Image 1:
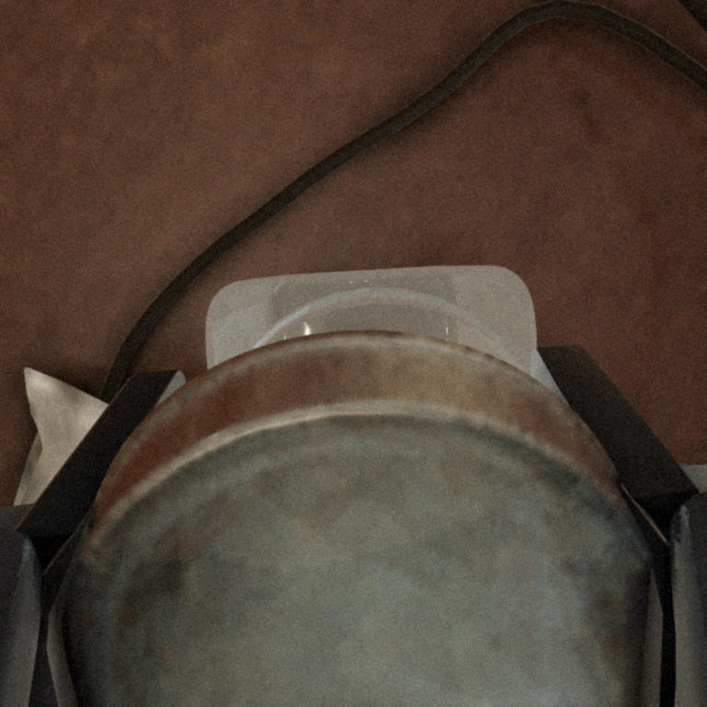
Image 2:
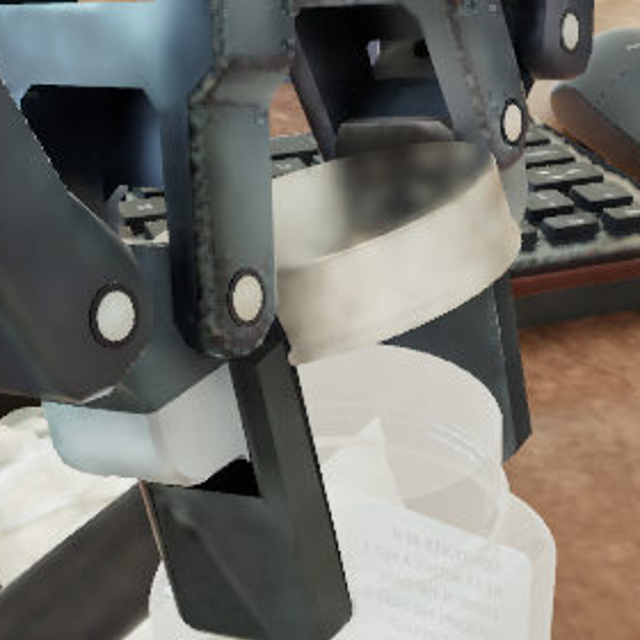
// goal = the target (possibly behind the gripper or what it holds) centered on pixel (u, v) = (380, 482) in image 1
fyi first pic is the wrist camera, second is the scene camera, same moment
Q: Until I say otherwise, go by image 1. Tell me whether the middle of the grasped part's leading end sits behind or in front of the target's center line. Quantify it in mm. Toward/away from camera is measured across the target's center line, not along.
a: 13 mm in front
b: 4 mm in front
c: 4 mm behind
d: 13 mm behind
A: c
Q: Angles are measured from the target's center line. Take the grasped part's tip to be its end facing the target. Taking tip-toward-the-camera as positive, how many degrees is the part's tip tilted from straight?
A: 20 degrees
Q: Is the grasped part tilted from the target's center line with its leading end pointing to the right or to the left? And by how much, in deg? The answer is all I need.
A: 2° left
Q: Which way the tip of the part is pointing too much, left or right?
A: It points too much to the left.
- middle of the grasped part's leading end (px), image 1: (360, 573)
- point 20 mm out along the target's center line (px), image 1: (382, 547)
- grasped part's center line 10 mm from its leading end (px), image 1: (362, 665)
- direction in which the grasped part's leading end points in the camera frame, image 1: [-0.01, -0.43, 0.90]
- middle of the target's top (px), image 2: (356, 416)
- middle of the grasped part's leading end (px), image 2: (337, 292)
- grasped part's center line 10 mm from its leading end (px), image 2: (311, 212)
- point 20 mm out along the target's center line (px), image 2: (355, 268)
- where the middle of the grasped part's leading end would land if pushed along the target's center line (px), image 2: (338, 399)
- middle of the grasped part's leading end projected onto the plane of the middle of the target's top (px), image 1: (362, 520)
